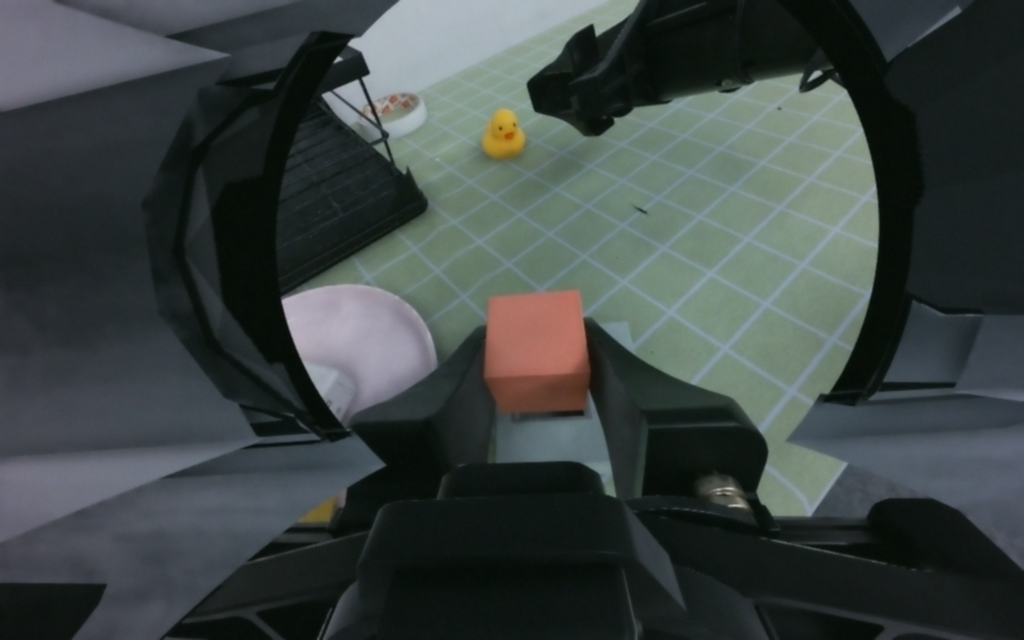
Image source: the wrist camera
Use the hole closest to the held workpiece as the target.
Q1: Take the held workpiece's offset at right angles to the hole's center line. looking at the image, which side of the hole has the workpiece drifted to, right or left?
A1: left
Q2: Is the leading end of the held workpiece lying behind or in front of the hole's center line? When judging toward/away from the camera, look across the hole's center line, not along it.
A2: in front
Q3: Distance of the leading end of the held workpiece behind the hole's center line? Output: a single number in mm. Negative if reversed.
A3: -6.1
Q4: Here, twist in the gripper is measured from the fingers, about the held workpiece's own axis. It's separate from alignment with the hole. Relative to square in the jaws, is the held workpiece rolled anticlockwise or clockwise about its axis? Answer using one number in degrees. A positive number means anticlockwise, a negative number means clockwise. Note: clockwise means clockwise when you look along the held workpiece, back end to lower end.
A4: 0
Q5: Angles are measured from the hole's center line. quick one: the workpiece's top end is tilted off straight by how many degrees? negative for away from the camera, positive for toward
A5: -2°
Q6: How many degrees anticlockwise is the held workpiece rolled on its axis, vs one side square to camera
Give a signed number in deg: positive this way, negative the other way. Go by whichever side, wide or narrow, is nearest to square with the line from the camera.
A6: -5
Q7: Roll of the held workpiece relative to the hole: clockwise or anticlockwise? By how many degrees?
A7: 1 deg clockwise
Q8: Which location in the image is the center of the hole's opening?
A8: [548, 383]
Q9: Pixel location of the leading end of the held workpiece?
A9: [540, 373]
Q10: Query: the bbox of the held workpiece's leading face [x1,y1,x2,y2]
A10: [500, 337, 586, 413]
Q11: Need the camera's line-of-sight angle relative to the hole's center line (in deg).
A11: 22
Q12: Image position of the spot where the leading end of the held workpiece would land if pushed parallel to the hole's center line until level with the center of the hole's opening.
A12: [544, 395]
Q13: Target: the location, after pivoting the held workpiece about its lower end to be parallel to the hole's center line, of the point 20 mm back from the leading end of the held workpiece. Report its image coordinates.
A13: [537, 352]
